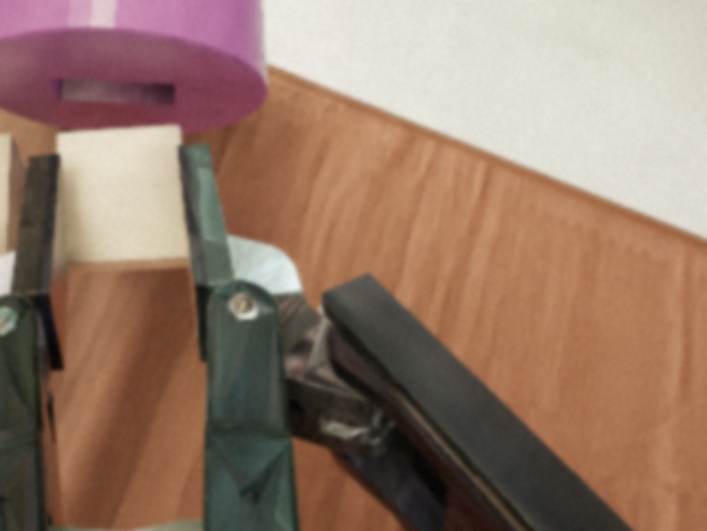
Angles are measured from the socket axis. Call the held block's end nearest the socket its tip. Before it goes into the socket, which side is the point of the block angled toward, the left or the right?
It's angled toward the left.

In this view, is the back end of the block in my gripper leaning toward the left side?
No

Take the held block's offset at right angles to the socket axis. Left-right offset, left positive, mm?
-2 mm
